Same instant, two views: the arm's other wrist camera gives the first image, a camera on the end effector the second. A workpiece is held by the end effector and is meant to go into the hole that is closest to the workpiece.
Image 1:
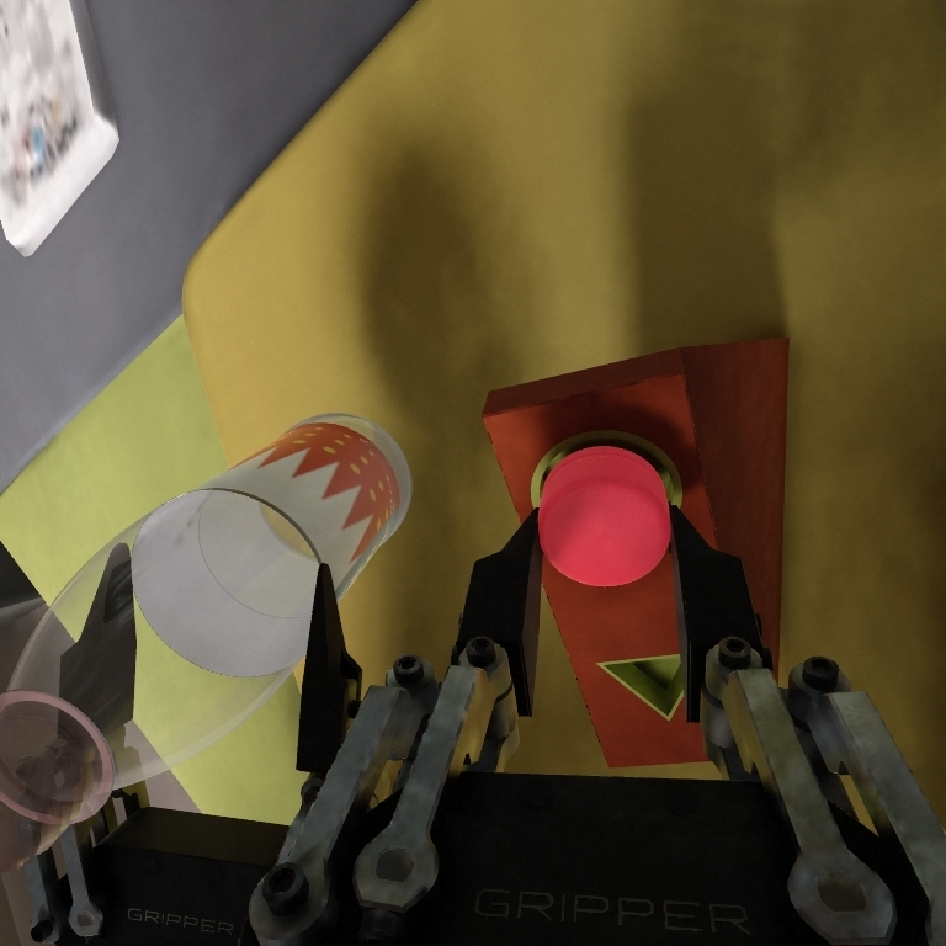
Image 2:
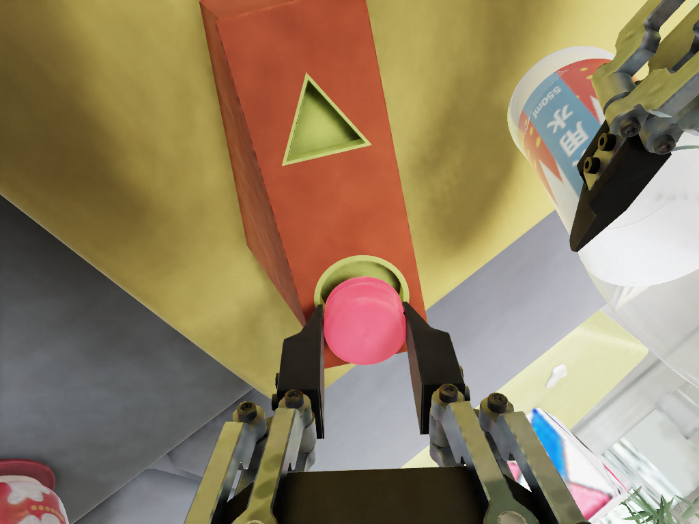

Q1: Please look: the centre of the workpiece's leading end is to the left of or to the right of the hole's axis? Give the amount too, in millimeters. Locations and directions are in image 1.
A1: Left, 0.5 mm
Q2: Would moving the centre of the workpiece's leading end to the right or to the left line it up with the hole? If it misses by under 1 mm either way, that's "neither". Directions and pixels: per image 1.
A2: neither
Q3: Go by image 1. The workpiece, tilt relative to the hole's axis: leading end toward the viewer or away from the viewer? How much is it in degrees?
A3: Away, 4°
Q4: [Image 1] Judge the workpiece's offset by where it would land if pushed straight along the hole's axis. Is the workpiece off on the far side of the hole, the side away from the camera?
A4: No
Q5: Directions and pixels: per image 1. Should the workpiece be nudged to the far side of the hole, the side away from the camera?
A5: Yes
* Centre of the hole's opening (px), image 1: (605, 495)
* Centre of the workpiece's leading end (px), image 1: (603, 499)
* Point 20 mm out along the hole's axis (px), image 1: (604, 541)
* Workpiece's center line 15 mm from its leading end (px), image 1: (602, 531)
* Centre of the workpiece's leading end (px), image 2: (363, 309)
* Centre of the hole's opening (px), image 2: (361, 299)
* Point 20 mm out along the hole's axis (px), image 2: (364, 323)
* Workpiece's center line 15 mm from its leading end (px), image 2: (365, 330)
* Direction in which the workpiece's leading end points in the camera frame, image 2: [-0.03, -0.46, 0.89]
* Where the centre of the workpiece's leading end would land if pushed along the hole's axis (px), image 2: (362, 303)
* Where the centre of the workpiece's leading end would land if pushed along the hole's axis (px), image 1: (603, 488)
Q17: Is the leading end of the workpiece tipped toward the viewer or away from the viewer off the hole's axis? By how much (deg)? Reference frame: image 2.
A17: Toward, 4°
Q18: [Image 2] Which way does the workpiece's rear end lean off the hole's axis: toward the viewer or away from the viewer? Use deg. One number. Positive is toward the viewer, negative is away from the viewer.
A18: -4
